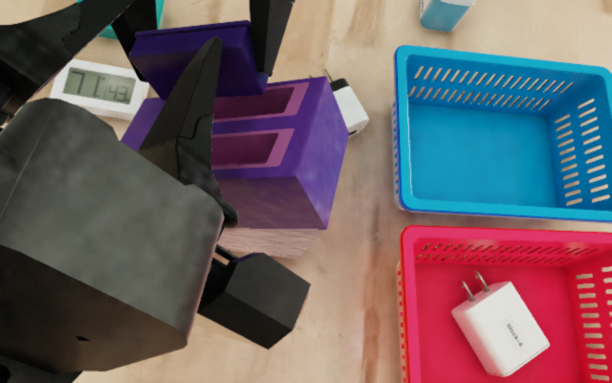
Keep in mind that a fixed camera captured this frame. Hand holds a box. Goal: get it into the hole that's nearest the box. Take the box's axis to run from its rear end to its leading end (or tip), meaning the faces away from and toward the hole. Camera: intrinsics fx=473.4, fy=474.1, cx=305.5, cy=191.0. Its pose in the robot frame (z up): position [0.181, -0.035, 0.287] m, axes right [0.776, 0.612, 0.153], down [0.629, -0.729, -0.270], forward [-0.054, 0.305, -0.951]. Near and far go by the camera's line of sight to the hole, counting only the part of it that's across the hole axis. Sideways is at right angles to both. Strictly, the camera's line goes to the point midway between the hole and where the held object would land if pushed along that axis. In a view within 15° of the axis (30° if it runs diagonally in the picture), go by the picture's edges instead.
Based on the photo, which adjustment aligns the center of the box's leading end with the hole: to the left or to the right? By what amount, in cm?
right, 0.41 cm
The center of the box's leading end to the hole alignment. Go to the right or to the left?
right
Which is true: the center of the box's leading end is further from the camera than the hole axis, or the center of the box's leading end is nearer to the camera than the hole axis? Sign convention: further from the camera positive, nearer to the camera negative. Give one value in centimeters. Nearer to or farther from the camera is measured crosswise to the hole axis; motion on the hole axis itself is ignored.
0.55
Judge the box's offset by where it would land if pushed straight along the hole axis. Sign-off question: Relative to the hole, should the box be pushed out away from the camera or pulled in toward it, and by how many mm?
In toward the camera, 5.5 mm
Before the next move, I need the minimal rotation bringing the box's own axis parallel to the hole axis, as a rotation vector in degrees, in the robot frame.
[-2, -8, -2]
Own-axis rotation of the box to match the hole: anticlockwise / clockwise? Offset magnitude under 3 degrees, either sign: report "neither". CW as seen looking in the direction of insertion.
neither
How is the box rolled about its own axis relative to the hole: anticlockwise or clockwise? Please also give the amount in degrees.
anticlockwise, 2 degrees
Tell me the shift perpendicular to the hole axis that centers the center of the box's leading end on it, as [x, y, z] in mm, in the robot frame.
[5.3, 1.5, 3.9]
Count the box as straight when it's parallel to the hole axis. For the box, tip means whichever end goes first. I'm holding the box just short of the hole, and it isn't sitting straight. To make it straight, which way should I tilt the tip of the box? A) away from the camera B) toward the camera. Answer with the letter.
B
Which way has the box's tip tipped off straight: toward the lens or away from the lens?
Away from the lens, by 9°.
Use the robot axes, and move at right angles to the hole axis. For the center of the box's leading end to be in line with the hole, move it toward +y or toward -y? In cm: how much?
+y, 0.15 cm
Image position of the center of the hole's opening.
(236, 105)
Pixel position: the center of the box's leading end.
(216, 88)
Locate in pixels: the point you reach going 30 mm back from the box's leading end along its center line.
(187, 41)
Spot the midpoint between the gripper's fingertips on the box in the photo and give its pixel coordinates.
(202, 78)
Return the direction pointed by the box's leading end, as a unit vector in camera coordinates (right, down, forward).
[0.26, 0.50, 0.83]
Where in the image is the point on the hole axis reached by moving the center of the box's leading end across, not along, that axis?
(226, 89)
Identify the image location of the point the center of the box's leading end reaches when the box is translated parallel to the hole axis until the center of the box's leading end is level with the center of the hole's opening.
(226, 104)
